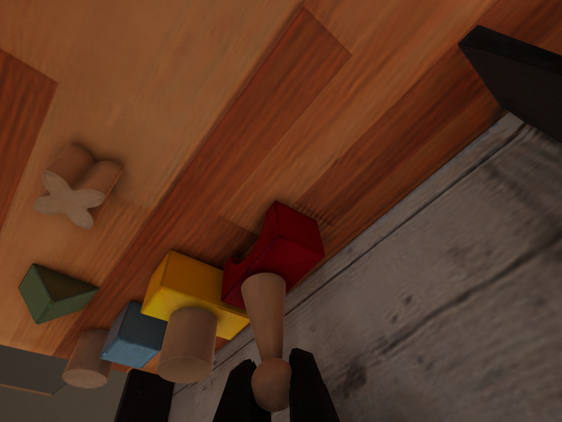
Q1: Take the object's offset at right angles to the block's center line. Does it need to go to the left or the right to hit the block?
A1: right
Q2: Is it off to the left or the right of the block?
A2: left
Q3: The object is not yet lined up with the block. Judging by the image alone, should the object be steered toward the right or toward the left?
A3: Toward the right
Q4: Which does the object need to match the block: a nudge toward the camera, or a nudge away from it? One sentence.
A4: It needs a nudge toward the camera.
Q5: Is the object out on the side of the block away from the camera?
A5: Yes
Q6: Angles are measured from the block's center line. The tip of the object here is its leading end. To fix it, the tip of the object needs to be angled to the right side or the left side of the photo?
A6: It needs to be angled to the right side.
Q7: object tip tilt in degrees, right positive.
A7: -3.6
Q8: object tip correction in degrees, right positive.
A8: 3.6
